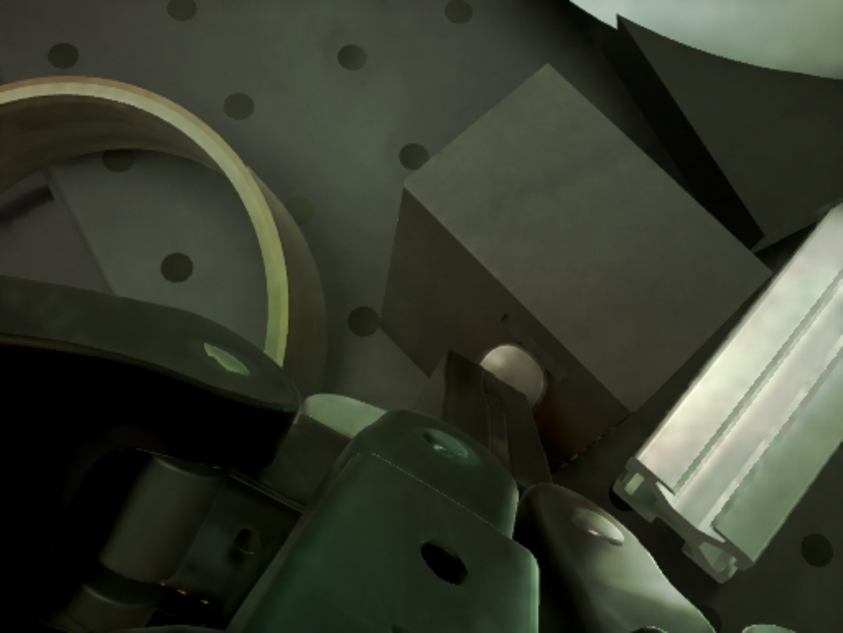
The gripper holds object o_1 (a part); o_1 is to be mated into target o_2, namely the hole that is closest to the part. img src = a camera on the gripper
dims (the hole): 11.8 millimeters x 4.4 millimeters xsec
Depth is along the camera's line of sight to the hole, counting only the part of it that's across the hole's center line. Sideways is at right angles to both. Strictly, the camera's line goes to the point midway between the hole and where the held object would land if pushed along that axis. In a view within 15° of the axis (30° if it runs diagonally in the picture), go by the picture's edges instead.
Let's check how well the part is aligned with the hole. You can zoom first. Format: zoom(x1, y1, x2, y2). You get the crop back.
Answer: zoom(420, 240, 590, 410)
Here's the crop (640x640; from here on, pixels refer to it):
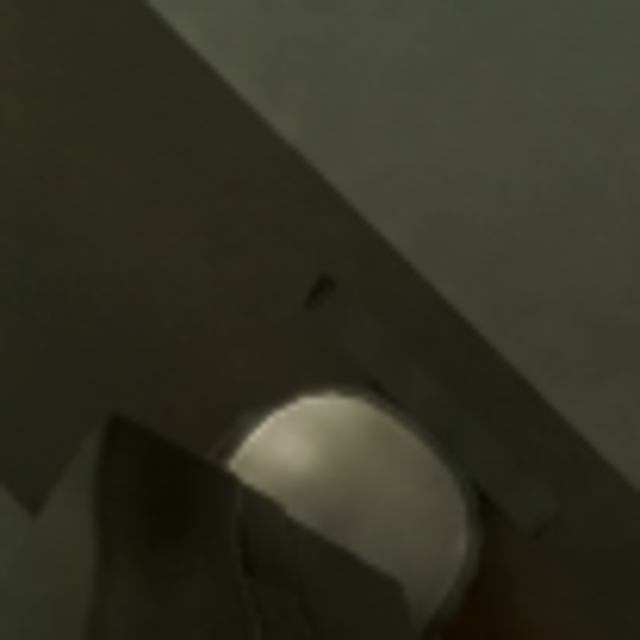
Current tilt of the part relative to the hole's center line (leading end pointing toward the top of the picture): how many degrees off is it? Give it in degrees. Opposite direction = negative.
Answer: 10
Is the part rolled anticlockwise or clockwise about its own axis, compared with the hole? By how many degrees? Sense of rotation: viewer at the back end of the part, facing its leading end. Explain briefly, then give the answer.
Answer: Across its leading end, its midline runs from (323, 356) to (497, 495)
Matched to the hole, that would run from (320, 360) to (501, 491)
So it's rolled about 8° clockwise
Final answer: 8 degrees clockwise
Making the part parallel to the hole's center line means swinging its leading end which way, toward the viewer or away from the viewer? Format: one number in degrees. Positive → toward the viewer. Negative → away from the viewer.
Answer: 0
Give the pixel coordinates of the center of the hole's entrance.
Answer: (430, 406)
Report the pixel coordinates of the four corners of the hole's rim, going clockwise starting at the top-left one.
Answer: (323, 268), (564, 509), (535, 542), (301, 307)
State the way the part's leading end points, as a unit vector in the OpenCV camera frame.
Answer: [0.59, -0.75, 0.30]
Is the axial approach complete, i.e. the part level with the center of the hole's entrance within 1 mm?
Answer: yes
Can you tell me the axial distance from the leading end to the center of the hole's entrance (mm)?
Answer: 0.4
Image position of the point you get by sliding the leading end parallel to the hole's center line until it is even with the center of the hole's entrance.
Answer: (419, 418)
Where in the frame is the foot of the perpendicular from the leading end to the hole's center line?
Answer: (421, 414)
